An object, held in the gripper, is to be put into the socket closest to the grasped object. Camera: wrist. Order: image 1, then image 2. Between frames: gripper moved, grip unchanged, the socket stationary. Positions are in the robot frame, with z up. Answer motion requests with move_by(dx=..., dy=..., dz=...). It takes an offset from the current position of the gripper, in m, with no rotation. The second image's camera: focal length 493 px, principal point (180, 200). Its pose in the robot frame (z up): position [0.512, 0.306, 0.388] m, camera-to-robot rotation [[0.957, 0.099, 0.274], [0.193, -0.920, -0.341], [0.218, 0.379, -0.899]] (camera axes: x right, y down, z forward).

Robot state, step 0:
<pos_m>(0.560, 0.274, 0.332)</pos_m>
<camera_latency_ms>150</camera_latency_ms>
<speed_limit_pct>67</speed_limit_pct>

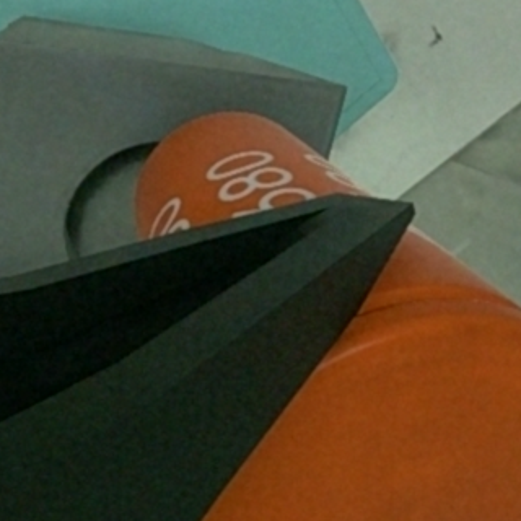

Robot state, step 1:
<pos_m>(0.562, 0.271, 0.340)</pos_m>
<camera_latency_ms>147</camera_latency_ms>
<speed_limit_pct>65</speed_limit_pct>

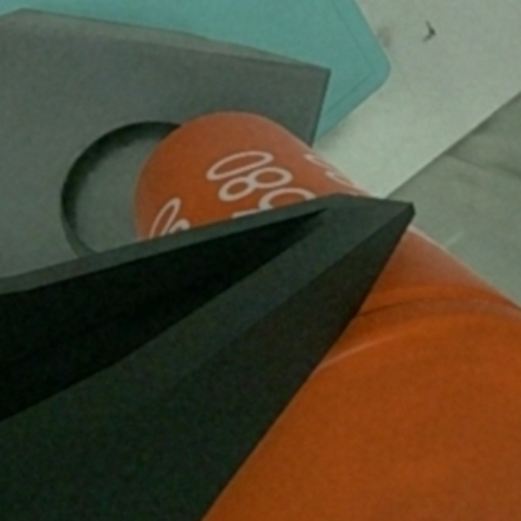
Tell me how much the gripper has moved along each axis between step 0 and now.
(0.002, -0.003, 0.008)

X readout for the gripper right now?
0.562

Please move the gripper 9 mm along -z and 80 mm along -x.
move_by(dx=-0.080, dy=0.000, dz=-0.009)
